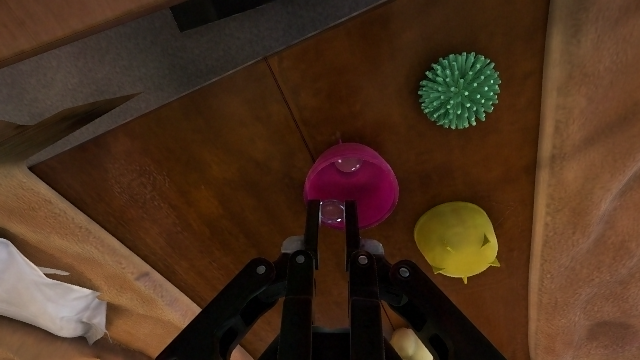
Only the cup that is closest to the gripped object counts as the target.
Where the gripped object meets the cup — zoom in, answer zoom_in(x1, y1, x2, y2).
zoom_in(230, 120, 420, 310)
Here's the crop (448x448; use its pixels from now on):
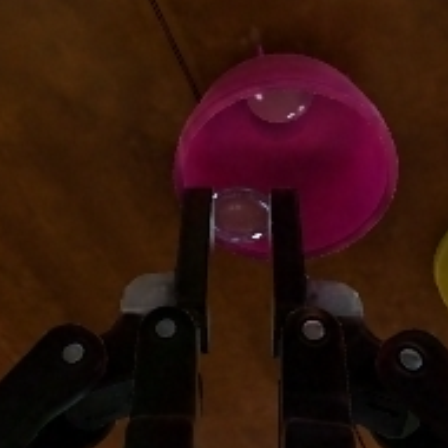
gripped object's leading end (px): (239, 207)
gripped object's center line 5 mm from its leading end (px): (239, 221)
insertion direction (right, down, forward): [0.04, -0.54, 0.84]
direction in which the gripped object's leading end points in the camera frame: [0.03, -0.62, 0.78]
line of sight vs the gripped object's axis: 44 degrees
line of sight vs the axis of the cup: 37 degrees
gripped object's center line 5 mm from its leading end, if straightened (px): (239, 219)
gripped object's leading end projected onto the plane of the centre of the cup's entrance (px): (239, 202)

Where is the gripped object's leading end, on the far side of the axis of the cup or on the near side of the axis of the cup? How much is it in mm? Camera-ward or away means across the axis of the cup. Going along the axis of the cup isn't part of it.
far side, 6.7 mm

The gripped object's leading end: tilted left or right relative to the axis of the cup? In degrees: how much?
0 degrees

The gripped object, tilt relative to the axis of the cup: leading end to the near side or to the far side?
near side

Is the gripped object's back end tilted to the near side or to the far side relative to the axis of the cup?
far side
